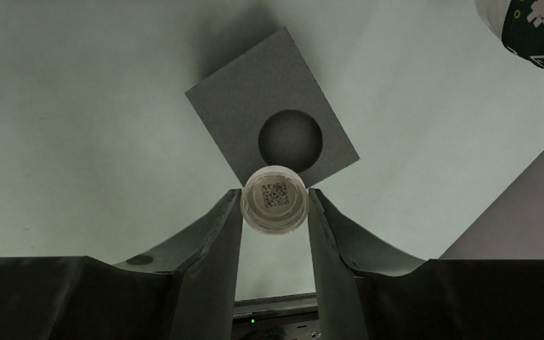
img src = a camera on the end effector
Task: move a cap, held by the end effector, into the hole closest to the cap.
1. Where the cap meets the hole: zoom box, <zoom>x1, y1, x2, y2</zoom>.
<zoom>170, 50, 390, 270</zoom>
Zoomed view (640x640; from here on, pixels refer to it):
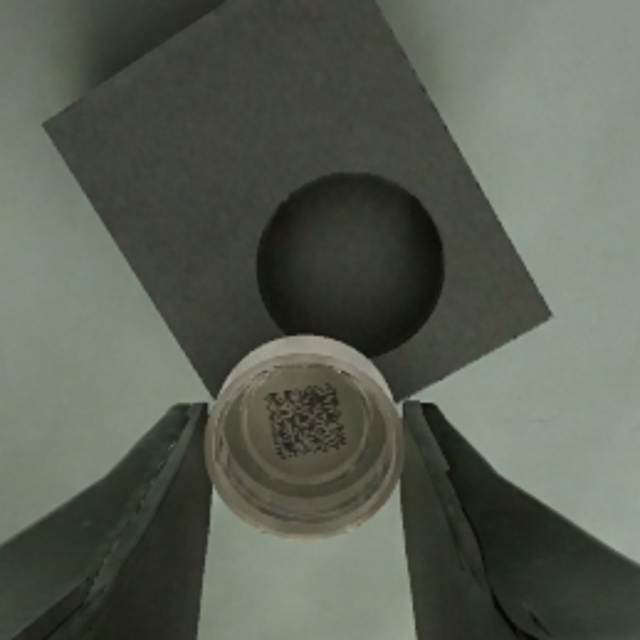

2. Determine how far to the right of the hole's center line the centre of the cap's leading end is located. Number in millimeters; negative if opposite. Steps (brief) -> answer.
Leading end at (305, 418), hole at (349, 268)
Gap along the axis ≈ 18.9 mm
Pushed straight in, it lands at (313, 391)
Its miss has a component of 35.5 px to the left
Scale that way ≈ 5.52 px/mm
Offset = 35.5 / 5.52 = 6.4 mm
Answer: -6.4

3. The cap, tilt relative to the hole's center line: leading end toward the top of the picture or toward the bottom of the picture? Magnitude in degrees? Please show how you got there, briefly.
Leading end at (305, 418)
10 mm back along its center line: (304, 440)
If it were straight, that would be at (301, 436)
The difference has a component of 4.4 px toward the bottom of the picture
At about 6.25 px/mm, that's 4.4 / 6.25 = 0.7 mm
Its rear end leans asin(0.7 / 10) = 4° that way, so its leading end points toward the top of the picture
Answer: up, 4°

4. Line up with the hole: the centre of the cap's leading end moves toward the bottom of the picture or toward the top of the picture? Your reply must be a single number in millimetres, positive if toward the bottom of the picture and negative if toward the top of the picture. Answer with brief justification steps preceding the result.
Leading end at (305, 418), hole at (349, 268)
Gap along the axis ≈ 18.9 mm
Pushed straight in, it lands at (313, 391)
Its miss has a component of 123.8 px toward the bottom of the picture
Scale that way ≈ 5.43 px/mm
Offset = 123.8 / 5.43 = 22.8 mm
Answer: -22.8
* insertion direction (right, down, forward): [0.08, -0.19, 0.98]
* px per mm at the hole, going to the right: 5.6
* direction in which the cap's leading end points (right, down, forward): [0.03, -0.26, 0.96]
